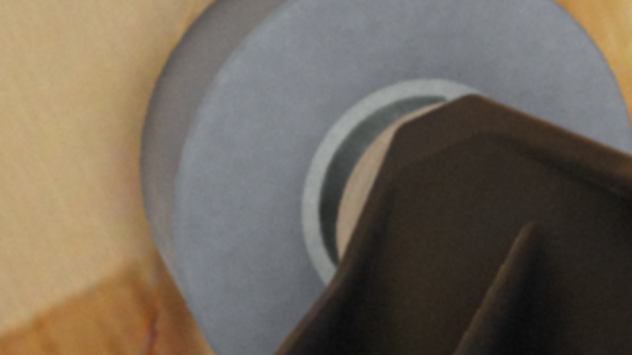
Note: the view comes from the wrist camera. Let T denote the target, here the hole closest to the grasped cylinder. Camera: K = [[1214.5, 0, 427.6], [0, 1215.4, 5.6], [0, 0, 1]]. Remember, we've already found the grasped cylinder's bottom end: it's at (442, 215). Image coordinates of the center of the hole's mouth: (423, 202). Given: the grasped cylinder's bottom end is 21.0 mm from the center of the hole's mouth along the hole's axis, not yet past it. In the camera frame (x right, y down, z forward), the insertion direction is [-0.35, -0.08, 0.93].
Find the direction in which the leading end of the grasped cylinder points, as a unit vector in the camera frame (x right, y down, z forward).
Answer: [-0.48, -0.15, 0.87]
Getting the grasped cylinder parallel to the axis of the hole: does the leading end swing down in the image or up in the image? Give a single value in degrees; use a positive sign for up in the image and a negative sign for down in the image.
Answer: -4.3
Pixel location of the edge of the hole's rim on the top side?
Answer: (423, 95)
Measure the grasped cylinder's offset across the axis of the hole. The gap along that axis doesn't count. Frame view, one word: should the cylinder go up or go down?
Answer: down
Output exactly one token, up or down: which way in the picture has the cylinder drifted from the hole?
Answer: up
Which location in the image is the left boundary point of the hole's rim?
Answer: (318, 212)
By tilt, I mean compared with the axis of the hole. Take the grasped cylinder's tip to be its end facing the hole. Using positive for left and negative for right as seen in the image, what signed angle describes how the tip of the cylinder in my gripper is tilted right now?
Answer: 8.1°
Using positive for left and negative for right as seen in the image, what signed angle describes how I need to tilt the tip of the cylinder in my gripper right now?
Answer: -8.1°
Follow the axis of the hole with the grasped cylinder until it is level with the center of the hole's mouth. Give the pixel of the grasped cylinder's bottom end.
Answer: (390, 180)
